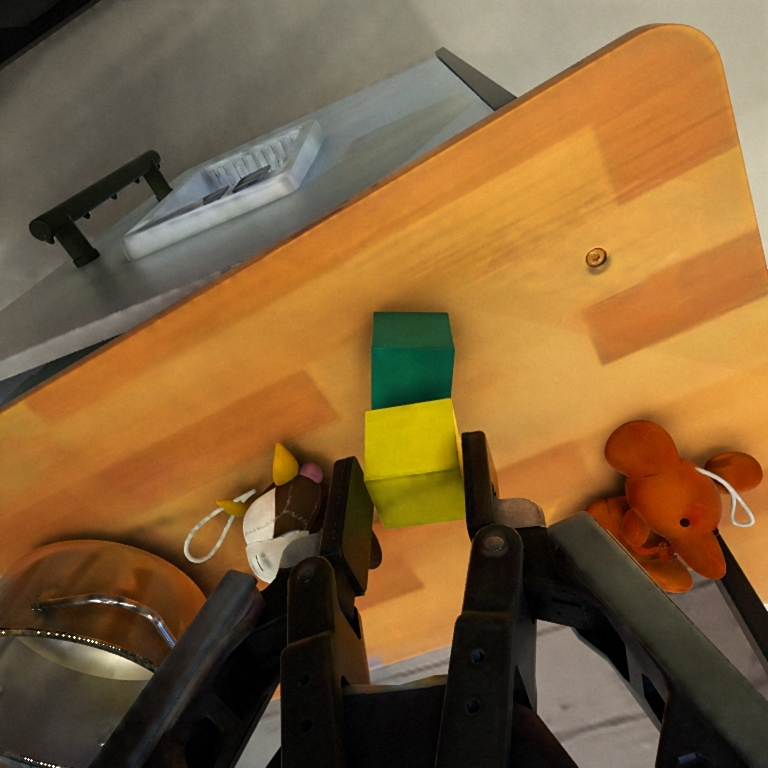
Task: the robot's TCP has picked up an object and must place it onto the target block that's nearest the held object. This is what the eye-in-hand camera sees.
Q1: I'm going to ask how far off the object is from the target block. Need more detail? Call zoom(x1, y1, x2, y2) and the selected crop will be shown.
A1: zoom(290, 290, 540, 540)
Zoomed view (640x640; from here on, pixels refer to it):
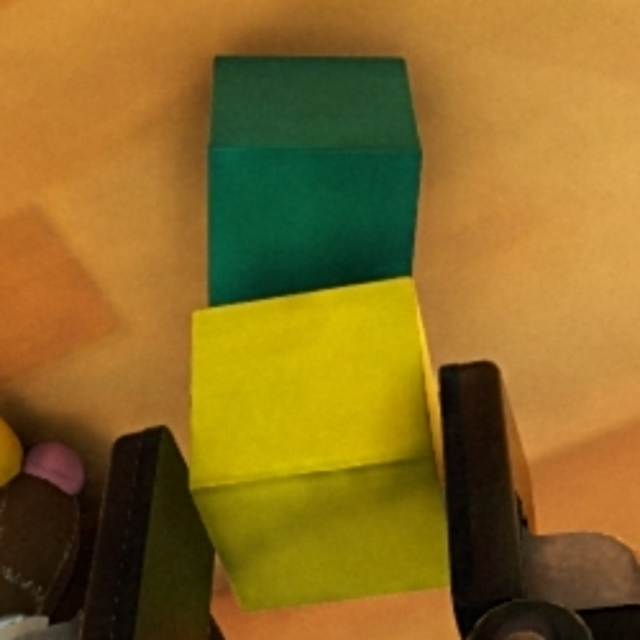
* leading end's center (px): [320, 361]
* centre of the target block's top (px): [311, 240]
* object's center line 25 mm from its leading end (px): [329, 514]
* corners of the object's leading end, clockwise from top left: [191, 308], [411, 273], [440, 410], [240, 439]
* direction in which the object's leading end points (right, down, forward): [-0.01, -0.71, 0.71]
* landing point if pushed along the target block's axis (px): [317, 306]
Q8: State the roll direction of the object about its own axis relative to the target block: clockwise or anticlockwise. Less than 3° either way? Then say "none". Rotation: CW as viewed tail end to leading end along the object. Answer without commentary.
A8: anticlockwise
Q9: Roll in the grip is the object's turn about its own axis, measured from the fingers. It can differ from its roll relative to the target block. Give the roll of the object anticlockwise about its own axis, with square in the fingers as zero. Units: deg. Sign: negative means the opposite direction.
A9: -5
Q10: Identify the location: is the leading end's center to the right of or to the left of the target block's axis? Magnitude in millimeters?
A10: right, 0.4 mm
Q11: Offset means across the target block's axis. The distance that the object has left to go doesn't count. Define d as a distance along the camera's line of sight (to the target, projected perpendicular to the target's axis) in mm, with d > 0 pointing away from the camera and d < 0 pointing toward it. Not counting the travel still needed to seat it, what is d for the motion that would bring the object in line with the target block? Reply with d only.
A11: -11.4
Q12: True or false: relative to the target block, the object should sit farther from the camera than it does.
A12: False
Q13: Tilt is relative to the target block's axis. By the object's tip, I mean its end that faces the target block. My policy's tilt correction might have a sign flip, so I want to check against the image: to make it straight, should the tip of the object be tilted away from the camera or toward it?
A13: The tip should be tilted away from the camera.
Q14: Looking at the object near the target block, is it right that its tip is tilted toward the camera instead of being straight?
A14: Yes
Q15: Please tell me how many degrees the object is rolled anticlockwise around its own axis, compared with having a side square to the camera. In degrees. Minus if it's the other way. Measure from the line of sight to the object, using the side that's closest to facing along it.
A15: 8
